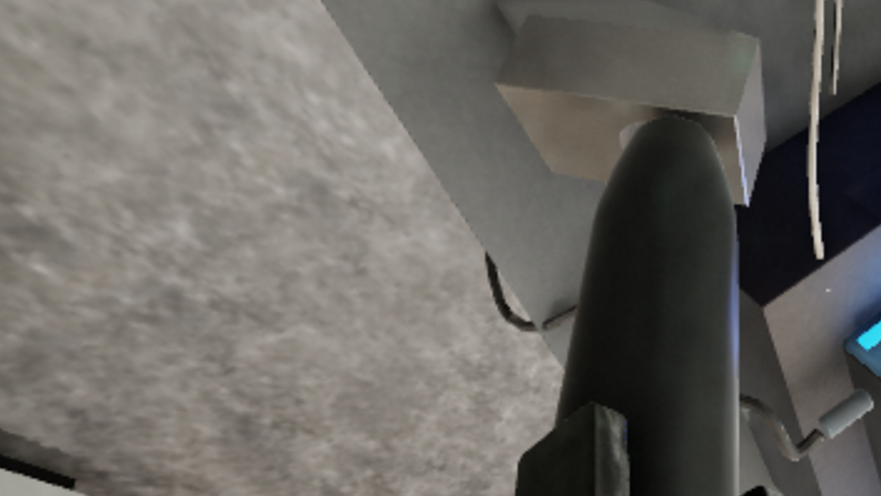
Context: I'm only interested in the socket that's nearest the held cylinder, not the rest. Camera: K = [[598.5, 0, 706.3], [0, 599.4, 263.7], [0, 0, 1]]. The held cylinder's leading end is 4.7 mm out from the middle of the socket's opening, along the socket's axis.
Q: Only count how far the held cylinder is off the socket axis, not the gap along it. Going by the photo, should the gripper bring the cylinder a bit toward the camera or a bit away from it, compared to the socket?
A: A bit away from the camera, 12.9 mm.
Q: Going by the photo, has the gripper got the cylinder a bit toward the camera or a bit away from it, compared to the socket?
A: A bit toward the camera, 12.9 mm.
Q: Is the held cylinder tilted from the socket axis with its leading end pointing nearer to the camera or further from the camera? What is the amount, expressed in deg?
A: further, 15.9°
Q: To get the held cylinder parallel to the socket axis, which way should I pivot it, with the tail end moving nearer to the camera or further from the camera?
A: further
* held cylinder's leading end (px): [672, 146]
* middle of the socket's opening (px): [669, 154]
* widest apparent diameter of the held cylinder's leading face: 83 px
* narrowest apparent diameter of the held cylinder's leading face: 61 px
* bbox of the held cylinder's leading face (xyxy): [631, 113, 714, 175]
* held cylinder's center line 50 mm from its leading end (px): [660, 284]
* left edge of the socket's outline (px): [619, 135]
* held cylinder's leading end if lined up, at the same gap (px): [665, 166]
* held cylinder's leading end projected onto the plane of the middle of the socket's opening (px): [677, 133]
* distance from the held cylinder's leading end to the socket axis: 13.0 mm
